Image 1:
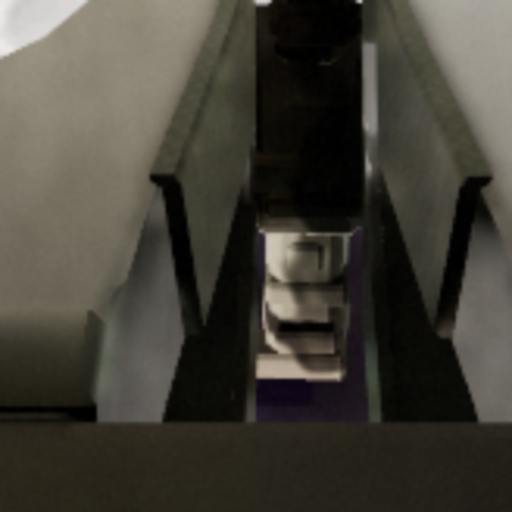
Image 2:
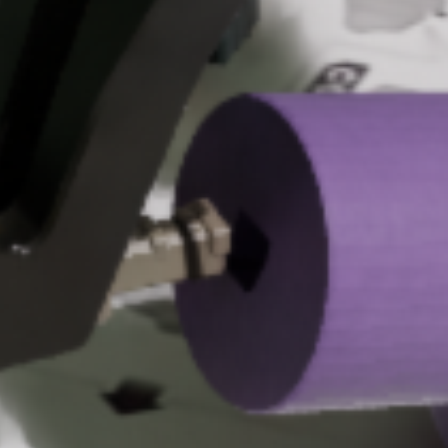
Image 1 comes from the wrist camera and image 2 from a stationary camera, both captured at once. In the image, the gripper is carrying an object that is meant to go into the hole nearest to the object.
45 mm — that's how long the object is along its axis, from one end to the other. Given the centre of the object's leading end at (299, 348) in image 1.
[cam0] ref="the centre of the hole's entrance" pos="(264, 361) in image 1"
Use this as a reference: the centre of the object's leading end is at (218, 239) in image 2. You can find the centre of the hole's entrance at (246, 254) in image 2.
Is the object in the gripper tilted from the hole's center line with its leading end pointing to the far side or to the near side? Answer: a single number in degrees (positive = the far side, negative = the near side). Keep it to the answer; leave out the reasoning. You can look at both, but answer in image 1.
-13

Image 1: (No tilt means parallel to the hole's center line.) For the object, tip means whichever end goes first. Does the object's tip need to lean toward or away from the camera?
It needs to lean away from the camera.

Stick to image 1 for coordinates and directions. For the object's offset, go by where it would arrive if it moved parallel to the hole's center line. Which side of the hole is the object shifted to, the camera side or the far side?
The camera side, 1 mm.

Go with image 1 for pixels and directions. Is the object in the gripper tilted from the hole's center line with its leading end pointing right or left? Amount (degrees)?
Left, 5°

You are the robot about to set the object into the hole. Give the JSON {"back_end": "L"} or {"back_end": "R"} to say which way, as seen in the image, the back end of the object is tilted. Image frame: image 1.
{"back_end": "R"}
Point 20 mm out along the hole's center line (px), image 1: (243, 179)
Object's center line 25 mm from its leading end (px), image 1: (302, 43)
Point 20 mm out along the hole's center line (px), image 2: (68, 260)
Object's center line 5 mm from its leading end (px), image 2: (172, 249)
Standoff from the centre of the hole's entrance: 0.2 cm
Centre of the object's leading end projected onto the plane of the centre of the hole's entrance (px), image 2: (236, 238)
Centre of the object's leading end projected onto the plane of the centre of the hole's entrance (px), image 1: (300, 365)
